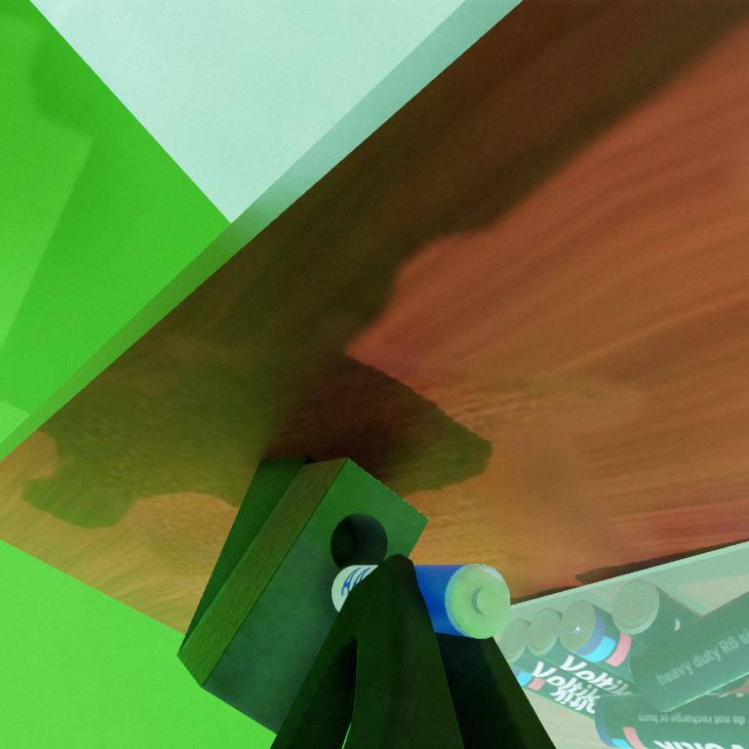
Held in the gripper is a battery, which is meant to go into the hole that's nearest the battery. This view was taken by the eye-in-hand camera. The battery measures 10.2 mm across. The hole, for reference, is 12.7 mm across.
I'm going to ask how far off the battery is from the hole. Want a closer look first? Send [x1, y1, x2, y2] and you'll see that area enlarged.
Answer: [190, 459, 480, 749]
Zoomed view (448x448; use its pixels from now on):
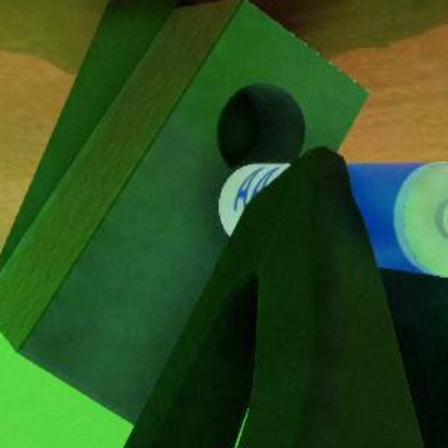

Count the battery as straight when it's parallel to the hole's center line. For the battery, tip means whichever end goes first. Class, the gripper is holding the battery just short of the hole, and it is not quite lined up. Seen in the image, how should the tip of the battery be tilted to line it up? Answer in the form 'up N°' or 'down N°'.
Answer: up 5°

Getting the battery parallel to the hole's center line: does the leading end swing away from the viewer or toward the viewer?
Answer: Away

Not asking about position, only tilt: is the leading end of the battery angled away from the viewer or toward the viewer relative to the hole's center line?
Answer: Toward

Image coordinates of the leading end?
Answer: [254, 205]

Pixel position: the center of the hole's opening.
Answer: [262, 131]

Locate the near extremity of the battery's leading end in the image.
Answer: [218, 198]

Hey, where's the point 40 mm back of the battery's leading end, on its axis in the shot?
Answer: [427, 217]

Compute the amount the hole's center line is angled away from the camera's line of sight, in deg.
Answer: 23°

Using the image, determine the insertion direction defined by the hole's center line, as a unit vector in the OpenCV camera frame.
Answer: [-0.40, 0.17, 0.90]

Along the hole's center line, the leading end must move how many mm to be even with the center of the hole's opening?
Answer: 3.0 mm

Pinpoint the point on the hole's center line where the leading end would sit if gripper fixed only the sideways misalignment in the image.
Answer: [270, 132]

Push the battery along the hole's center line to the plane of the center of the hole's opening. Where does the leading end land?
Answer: [245, 202]

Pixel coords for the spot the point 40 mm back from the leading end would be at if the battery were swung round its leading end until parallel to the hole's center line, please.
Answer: [411, 251]

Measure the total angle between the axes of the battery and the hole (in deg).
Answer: 5°
